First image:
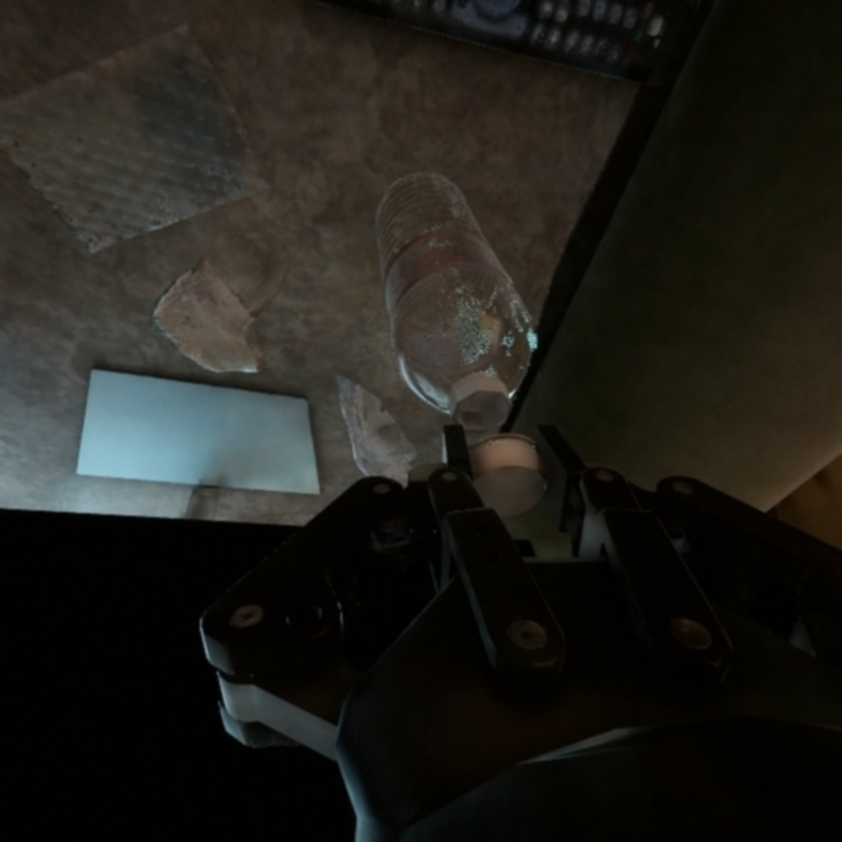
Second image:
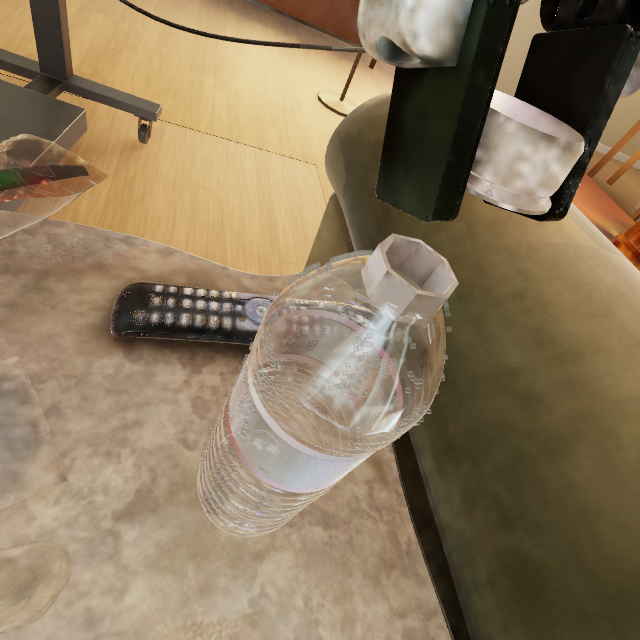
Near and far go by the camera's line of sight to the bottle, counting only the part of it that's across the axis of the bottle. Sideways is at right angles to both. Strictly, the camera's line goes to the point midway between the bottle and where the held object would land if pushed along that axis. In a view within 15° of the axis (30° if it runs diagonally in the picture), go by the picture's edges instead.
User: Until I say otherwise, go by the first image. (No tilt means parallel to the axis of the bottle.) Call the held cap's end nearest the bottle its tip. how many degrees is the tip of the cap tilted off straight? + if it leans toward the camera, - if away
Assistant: -6°
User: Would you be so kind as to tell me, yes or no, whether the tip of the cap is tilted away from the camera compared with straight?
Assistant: Yes
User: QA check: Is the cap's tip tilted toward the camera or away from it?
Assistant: The tip is tilted 6° away from the camera.
